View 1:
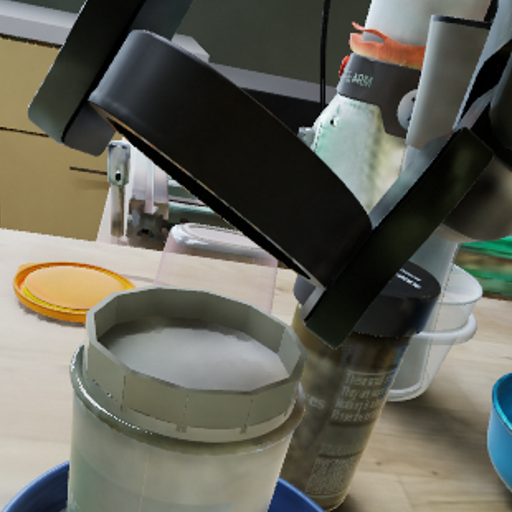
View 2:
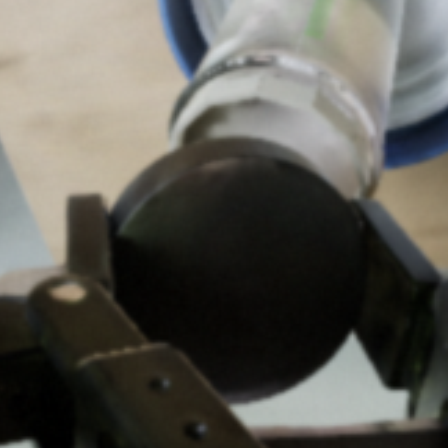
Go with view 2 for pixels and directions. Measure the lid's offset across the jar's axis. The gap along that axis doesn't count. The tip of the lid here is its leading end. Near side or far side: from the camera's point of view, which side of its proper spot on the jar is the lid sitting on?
Far side
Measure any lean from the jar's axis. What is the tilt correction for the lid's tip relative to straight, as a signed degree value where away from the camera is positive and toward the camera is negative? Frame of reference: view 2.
-25.8°
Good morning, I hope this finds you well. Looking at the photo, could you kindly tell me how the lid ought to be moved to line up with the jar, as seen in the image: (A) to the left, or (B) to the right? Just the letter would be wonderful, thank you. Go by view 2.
B
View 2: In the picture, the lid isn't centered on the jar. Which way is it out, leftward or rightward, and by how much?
Leftward, 1.4 mm
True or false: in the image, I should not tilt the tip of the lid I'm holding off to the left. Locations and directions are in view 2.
True
